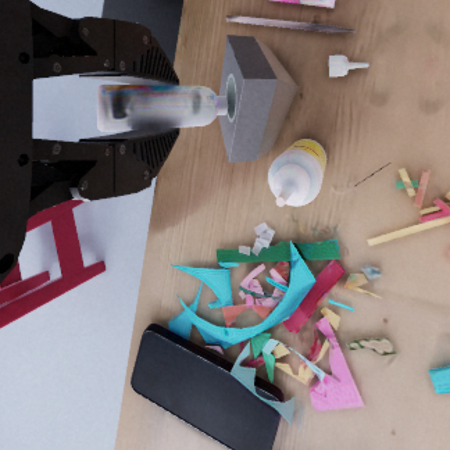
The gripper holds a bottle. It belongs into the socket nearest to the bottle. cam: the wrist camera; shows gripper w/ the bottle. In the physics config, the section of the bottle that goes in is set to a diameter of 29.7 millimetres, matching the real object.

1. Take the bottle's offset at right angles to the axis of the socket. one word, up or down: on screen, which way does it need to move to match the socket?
up
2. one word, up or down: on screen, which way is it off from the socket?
down
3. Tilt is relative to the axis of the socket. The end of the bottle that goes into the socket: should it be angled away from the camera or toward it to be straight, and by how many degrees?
Toward the camera, 11°
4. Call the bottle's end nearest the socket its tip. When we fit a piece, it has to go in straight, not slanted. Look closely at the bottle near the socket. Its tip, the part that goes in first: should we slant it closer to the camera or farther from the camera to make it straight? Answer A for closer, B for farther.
A
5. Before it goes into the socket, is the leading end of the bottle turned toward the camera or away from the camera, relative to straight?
away
